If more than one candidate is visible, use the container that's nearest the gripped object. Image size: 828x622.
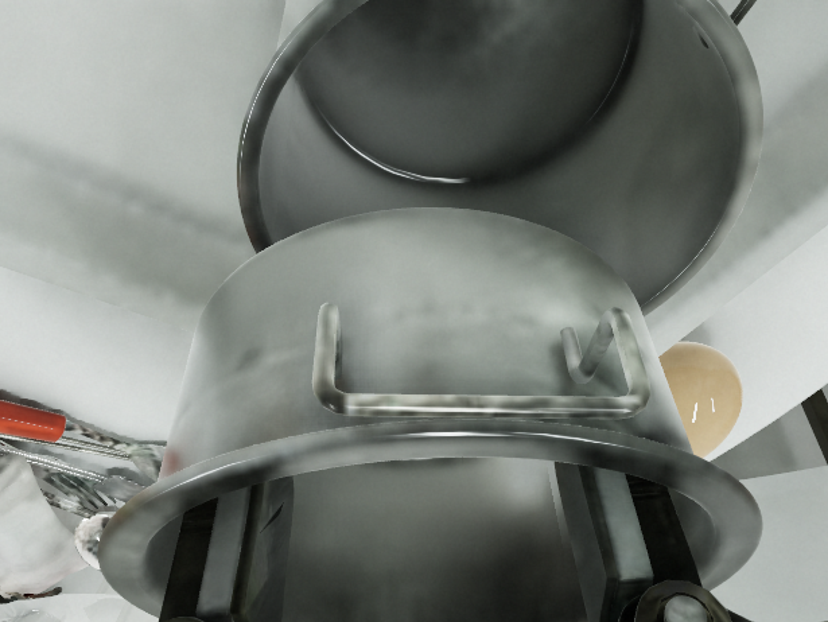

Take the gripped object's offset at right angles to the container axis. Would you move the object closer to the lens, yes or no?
Yes
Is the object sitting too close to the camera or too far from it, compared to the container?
Too far
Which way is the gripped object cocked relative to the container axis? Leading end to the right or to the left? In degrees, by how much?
1° right
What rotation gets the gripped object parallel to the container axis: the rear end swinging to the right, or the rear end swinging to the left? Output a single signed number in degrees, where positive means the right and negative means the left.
1
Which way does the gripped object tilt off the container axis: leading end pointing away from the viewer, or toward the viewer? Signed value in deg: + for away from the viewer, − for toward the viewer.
-6
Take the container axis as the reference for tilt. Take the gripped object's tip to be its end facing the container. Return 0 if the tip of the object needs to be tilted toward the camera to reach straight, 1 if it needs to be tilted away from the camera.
1
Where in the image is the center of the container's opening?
(496, 205)
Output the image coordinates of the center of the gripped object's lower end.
(417, 353)
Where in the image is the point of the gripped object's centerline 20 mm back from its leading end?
(422, 443)
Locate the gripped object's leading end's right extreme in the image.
(629, 331)
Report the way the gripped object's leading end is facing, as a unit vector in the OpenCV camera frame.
[-0.03, -0.80, 0.60]
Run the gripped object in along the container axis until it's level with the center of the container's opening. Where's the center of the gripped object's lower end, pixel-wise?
(414, 301)
